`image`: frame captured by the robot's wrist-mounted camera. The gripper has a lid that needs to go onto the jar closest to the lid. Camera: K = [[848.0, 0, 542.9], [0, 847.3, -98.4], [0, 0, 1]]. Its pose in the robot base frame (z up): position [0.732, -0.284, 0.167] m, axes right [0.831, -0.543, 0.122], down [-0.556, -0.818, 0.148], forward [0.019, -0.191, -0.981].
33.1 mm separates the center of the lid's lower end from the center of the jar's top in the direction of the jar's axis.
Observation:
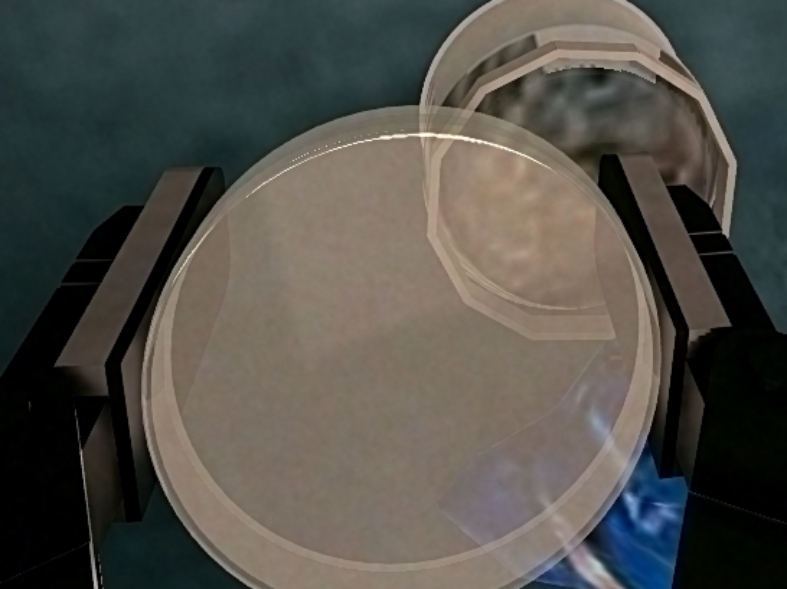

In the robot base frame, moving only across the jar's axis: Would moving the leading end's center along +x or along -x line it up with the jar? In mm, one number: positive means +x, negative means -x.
22.3

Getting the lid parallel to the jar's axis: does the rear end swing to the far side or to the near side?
Far side

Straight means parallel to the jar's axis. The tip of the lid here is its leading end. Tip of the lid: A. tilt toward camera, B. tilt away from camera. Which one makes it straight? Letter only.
A

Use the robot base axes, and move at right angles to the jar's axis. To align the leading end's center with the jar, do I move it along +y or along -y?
-y

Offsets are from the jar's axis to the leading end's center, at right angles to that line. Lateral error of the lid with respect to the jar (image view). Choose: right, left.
Left

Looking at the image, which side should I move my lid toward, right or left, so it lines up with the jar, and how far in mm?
Right, 26.7 mm

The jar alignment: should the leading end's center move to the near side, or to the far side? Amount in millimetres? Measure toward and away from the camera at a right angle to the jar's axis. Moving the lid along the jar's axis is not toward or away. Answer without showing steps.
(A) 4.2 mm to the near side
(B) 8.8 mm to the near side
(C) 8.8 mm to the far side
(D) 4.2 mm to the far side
D

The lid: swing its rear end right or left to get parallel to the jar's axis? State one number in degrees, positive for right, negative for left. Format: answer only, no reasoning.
-1

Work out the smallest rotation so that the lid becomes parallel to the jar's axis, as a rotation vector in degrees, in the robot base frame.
[5, -3, 0]

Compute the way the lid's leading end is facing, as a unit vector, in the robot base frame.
[-0.06, -0.08, -1.00]
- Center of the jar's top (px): (584, 199)
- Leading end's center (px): (412, 341)
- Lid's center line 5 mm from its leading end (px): (411, 365)
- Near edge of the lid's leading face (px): (375, 109)
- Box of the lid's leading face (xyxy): [162, 105, 646, 571]
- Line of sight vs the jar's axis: 30 degrees
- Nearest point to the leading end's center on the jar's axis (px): (629, 328)
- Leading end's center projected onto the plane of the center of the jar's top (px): (418, 206)
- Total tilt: 6 degrees
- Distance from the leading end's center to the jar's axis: 27.0 mm
